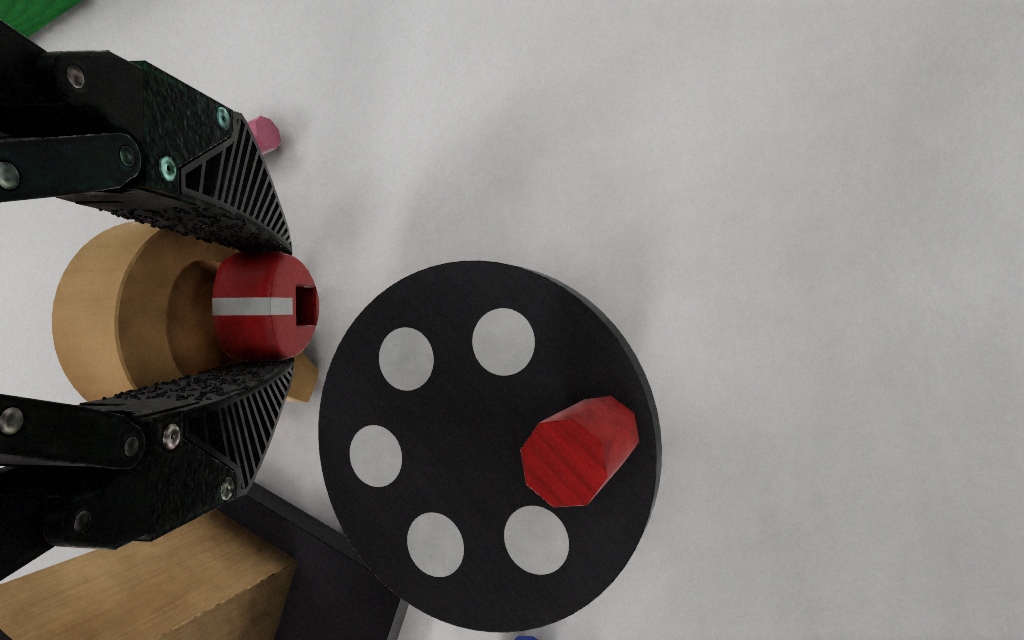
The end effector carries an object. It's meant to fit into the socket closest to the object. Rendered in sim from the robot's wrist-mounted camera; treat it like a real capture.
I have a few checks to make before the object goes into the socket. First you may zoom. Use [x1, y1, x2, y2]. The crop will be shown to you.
[110, 160, 350, 400]
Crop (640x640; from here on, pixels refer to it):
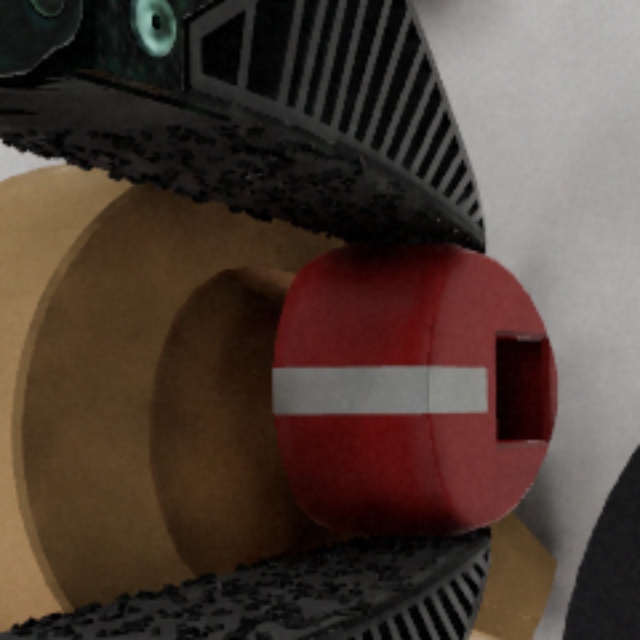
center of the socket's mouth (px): (286, 432)
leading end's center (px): (348, 390)
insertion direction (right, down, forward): [-0.93, -0.01, 0.37]
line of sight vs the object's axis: 58 deg
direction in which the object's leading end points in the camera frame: [-0.99, 0.00, 0.14]
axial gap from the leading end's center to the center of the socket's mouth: 6.4 mm
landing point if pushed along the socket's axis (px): (306, 390)
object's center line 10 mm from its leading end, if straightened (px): (415, 390)
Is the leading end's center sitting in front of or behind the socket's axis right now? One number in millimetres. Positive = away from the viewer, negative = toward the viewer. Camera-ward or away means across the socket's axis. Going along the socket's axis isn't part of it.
2.9
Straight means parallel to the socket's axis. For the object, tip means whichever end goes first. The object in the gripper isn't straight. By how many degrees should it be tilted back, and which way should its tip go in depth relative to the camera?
14°, tip away from the camera
